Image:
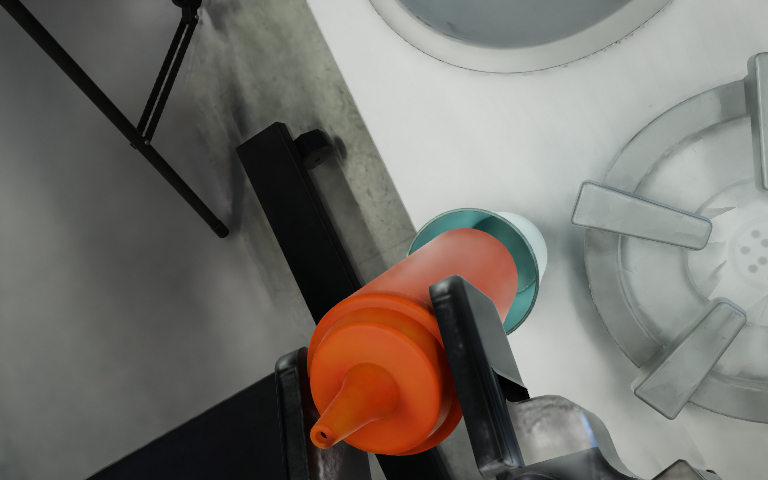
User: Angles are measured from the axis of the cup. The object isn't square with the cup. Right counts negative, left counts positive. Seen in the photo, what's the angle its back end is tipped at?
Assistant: -2°
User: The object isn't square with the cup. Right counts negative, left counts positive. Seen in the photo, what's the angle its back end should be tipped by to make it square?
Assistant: 2°
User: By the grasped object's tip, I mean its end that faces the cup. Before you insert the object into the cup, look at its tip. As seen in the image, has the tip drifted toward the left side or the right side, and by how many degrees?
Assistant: The left side, 2 degrees
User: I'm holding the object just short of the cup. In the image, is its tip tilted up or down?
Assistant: Up
